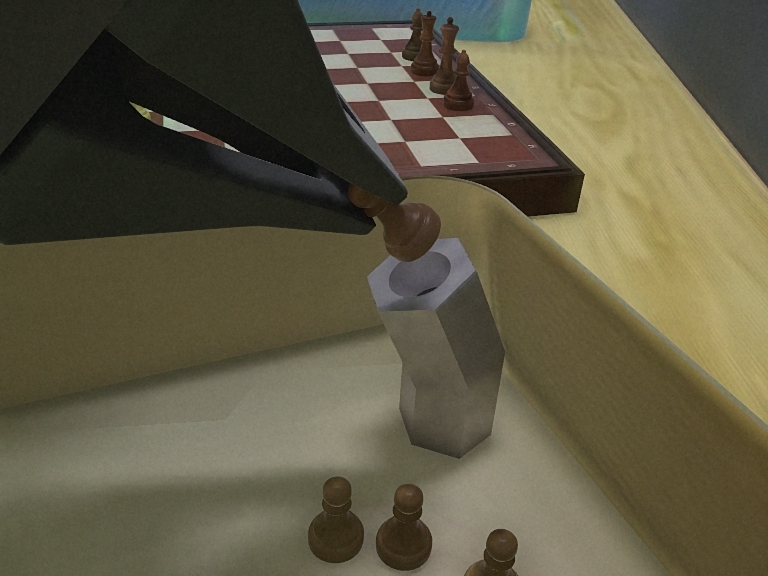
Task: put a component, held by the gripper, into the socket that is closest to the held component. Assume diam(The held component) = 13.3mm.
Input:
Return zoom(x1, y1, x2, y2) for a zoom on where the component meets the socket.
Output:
zoom(310, 130, 560, 380)
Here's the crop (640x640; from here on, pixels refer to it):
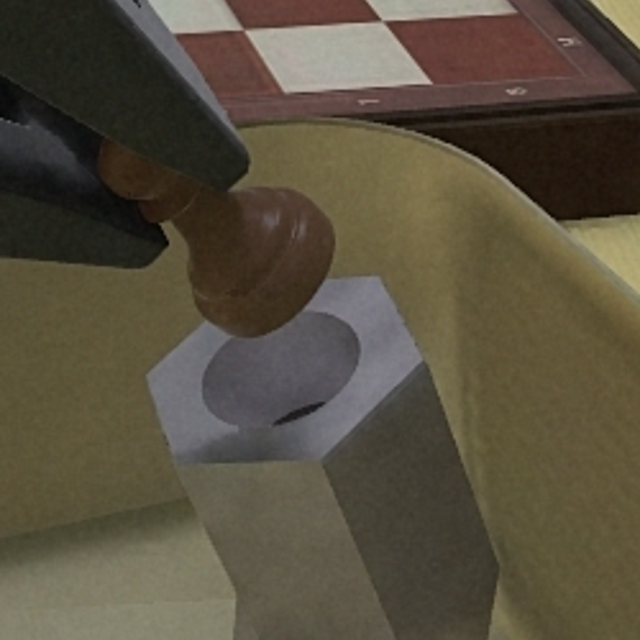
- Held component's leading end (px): (276, 274)
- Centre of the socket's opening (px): (279, 367)
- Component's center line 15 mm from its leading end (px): (155, 176)
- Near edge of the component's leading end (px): (296, 319)
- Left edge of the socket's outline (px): (202, 399)
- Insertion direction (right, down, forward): [0.33, 0.70, 0.63]
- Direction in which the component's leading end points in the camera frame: [0.67, 0.48, 0.57]
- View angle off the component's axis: 56°
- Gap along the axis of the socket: 16.4 mm
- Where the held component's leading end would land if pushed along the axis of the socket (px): (332, 410)
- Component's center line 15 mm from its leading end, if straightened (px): (218, 133)
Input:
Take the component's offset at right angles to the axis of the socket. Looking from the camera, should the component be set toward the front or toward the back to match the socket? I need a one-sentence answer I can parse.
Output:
It should be set toward the back.
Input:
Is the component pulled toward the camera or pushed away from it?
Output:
pulled
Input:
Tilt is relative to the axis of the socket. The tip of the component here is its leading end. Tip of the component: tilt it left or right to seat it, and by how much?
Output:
Left by 23°
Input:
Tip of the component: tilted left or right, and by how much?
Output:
Right by 23°
